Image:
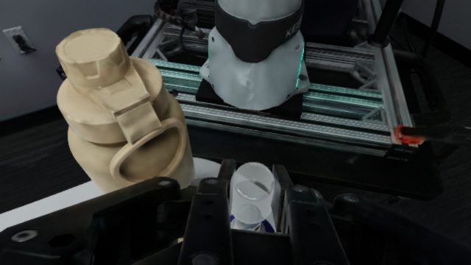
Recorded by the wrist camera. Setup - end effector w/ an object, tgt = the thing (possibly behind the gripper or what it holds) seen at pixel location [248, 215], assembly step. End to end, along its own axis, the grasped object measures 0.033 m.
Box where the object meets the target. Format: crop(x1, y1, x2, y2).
crop(200, 145, 320, 265)
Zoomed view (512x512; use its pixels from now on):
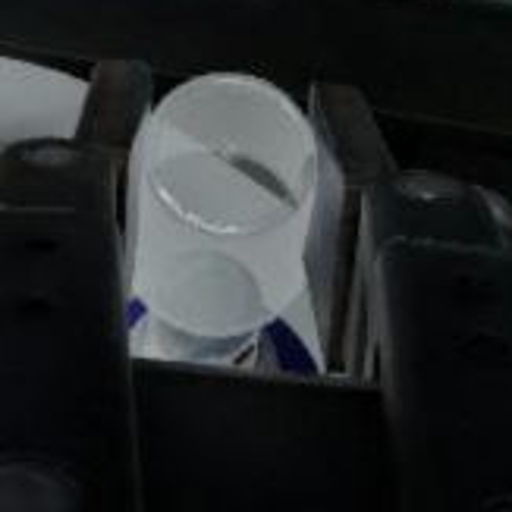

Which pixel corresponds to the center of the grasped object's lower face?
(214, 238)

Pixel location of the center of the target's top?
(206, 302)

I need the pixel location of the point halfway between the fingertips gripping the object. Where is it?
(223, 143)

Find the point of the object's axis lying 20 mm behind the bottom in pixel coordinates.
(223, 189)

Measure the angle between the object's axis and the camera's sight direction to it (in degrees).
18

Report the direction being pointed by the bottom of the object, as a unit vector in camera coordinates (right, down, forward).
[-0.01, 0.52, 0.85]

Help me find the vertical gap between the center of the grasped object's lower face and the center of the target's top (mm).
18.3

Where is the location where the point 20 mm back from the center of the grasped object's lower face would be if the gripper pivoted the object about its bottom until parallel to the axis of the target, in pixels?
(223, 170)

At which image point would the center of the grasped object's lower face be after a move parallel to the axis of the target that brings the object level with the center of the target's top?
(208, 290)

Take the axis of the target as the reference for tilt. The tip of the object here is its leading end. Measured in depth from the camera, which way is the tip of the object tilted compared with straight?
Away from the camera

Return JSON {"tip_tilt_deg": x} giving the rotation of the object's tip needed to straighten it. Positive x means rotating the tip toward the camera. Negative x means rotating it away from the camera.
{"tip_tilt_deg": 7}

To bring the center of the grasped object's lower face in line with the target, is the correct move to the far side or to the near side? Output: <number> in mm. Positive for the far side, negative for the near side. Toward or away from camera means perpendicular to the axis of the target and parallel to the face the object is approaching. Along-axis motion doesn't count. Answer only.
-1.9
